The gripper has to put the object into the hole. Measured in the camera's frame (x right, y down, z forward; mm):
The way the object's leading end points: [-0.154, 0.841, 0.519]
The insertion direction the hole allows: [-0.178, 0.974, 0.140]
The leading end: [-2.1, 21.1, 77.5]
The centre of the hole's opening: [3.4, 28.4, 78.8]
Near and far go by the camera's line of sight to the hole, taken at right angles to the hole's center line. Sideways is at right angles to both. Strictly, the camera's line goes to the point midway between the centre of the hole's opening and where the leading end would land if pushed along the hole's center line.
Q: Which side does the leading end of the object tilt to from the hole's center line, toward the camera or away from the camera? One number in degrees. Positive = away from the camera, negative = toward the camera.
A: 23

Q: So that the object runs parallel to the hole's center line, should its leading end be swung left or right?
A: right

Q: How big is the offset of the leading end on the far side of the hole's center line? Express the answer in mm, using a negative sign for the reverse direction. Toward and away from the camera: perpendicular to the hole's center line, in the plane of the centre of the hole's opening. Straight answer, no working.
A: -1

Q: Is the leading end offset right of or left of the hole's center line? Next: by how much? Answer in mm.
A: 7 mm left
